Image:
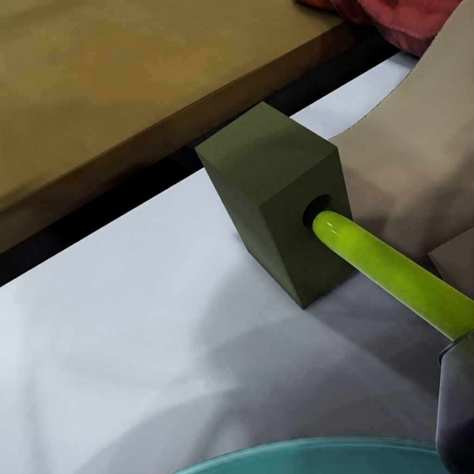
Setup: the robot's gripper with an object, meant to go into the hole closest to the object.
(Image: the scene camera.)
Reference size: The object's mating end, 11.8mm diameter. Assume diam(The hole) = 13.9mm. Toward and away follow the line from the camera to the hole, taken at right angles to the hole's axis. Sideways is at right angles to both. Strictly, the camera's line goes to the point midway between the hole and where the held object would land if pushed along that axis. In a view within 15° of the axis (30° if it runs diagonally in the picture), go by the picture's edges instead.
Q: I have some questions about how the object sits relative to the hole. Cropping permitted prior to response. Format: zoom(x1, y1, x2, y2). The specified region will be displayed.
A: zoom(270, 150, 430, 310)
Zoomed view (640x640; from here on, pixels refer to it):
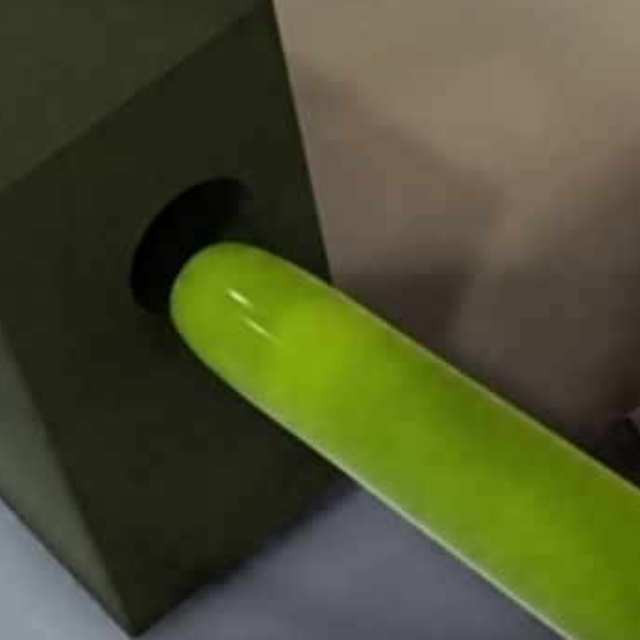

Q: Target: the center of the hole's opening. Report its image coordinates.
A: (194, 247)

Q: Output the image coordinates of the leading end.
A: (200, 281)

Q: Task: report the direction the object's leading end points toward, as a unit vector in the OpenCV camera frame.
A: [-0.56, -0.50, 0.66]

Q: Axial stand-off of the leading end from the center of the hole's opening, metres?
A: 0.0013 m

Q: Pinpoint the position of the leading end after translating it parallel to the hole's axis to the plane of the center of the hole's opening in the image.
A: (191, 273)

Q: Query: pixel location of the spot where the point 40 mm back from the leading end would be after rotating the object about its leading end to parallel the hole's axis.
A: (543, 559)

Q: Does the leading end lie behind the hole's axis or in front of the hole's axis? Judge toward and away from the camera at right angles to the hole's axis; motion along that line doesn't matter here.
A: Behind

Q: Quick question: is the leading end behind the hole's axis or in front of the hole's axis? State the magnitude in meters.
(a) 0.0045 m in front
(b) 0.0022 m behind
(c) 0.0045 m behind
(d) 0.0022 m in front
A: b

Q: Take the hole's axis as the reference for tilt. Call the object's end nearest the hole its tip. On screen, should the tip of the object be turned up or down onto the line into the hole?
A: up

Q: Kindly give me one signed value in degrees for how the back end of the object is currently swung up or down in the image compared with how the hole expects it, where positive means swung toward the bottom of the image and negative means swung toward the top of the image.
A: -3°

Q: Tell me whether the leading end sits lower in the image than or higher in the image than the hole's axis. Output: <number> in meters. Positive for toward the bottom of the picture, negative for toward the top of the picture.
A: 0.0019

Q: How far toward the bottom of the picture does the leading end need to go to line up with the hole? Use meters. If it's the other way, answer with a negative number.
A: -0.0019

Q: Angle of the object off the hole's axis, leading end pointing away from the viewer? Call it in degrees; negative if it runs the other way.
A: -2

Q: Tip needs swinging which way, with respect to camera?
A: Away from the camera.
